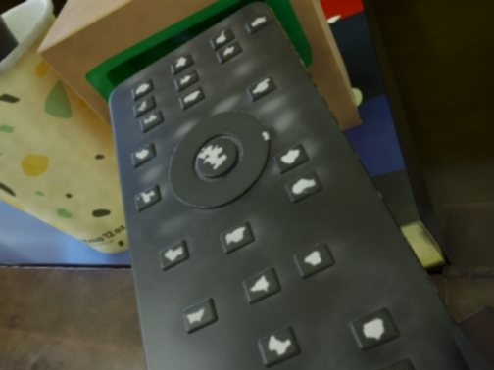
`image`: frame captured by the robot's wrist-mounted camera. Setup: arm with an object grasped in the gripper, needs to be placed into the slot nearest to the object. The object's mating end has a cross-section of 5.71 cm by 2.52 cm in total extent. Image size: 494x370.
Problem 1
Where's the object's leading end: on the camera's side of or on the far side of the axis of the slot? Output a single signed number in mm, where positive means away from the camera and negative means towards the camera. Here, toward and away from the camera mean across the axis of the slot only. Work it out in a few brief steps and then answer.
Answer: Leading end at (199, 69), slot at (199, 69)
Gap along the axis ≈ 7.0 mm
Pushed straight in, it lands at (201, 57)
Its miss has a component of 11.7 px towards the camera
Scale that way ≈ 2.56 px/mm
Offset = 11.7 / 2.56 = 4.6 mm
Final answer: -4.6
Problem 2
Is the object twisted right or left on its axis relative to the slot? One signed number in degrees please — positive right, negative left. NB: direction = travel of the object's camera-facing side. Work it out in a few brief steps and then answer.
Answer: Across its leading end, its midline runs from (133, 109) to (270, 26)
Matched to the slot, that would run from (134, 110) to (270, 25)
So it's rolled about 1° right
Final answer: 1
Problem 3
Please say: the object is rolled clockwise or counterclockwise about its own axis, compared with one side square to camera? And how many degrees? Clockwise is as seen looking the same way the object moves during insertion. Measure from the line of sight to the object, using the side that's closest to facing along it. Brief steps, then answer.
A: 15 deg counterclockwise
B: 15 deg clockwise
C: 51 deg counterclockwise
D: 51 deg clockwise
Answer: Across its leading end, its midline runs from (133, 109) to (270, 26)
Square to the camera, that would run from (122, 95) to (276, 43)
So it's rolled about 15° counterclockwise
Final answer: A
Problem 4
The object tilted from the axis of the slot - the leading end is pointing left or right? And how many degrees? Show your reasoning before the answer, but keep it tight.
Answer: Leading end at (199, 69)
50 mm back along its center line: (241, 186)
If it were straight, that would be at (186, 182)
The difference has a component of 55.4 px right
At about 3.95 px/mm, that's 55.4 / 3.95 = 14.0 mm
Its rear end leans asin(14.0 / 50) = 16° that way, so its leading end points left
Final answer: left, 16 deg
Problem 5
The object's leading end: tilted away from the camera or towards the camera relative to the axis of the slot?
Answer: towards
